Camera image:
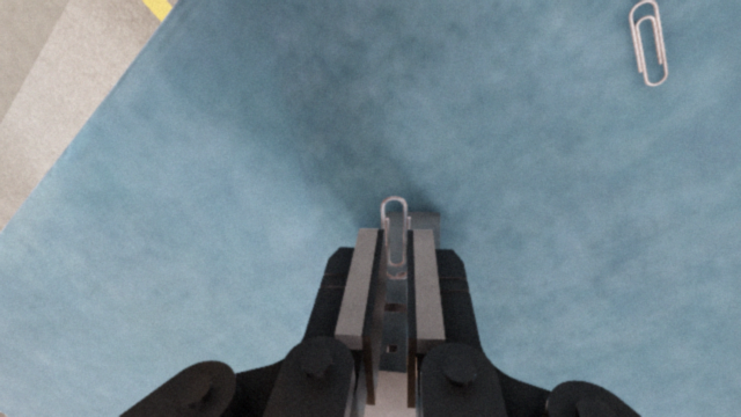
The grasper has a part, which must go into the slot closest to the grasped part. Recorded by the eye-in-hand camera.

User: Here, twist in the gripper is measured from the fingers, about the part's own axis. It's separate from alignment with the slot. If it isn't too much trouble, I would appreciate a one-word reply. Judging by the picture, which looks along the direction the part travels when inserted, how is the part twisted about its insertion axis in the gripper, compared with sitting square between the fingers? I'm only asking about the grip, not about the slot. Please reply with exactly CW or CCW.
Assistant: CCW
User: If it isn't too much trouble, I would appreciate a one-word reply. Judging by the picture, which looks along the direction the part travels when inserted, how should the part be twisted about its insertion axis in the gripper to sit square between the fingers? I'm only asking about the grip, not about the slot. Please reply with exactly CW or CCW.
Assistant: CW
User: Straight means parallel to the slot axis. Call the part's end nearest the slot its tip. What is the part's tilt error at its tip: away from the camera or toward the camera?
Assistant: The tip is off by 2° away from the camera.
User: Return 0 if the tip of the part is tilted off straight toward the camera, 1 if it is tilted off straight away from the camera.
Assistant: 1
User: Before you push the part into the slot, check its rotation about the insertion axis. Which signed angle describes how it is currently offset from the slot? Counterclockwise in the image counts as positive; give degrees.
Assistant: +10°
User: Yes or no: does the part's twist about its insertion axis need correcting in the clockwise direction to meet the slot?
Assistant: Yes
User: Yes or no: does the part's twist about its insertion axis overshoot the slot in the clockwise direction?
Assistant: No
